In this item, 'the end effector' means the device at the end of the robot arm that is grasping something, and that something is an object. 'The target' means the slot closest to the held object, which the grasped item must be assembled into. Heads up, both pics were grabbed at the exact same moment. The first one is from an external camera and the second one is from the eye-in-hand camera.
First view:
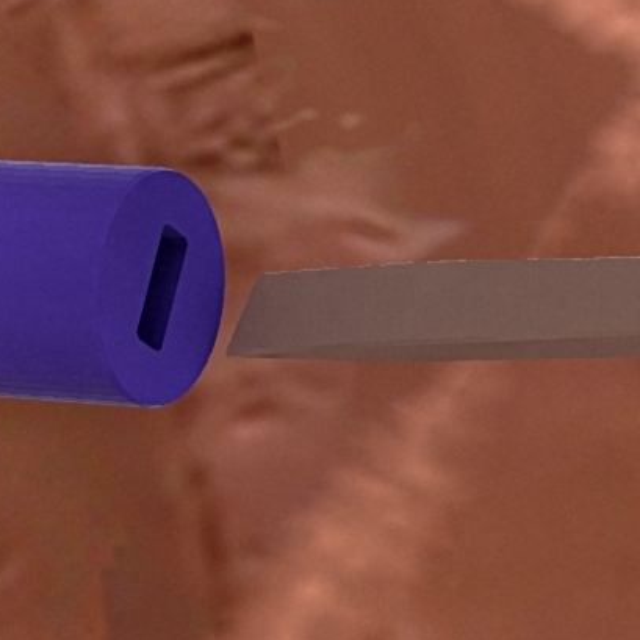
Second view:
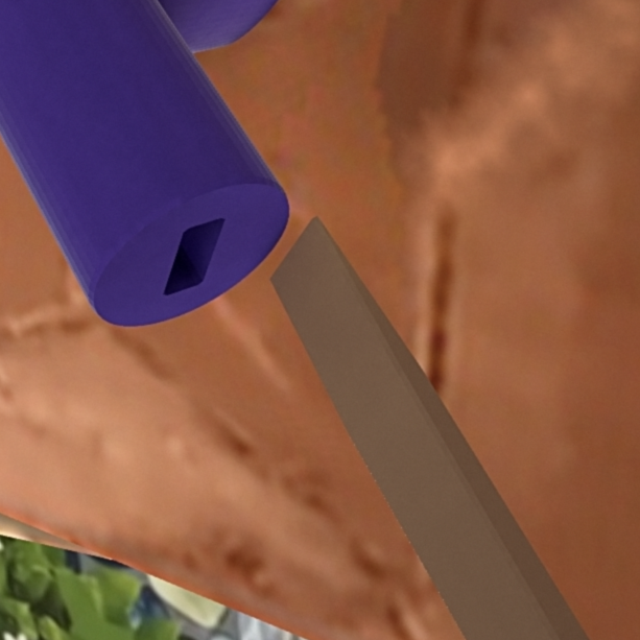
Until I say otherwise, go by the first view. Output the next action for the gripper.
Swing the object's back end 4° down in the image and 3° farther from the camera, pivoting on its leading end. Twist it 17° counterclockwise, as seen from its back end. Shift the object 1.7 mm up in the image and 7.6 mm closer to the camera. Then slide it straight in.
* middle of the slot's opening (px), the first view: (162, 287)
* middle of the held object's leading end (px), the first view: (244, 315)
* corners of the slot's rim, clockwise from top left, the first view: (164, 221), (189, 240), (160, 354), (135, 336)
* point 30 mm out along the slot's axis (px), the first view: (515, 308)
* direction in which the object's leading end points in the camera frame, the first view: [-0.76, 0.03, 0.65]
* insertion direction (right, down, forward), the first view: [-0.79, -0.04, 0.61]
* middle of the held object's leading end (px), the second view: (293, 249)
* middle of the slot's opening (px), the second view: (193, 257)
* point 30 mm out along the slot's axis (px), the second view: (398, 601)
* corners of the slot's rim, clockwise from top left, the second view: (184, 229), (226, 216), (202, 283), (162, 297)
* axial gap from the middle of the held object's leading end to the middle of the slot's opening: 2.6 mm
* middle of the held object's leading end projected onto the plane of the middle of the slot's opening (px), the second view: (277, 224)
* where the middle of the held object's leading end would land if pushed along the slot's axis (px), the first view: (214, 313)
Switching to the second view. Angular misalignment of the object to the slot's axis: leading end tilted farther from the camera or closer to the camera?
farther
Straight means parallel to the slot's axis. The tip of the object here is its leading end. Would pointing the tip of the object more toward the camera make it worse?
No
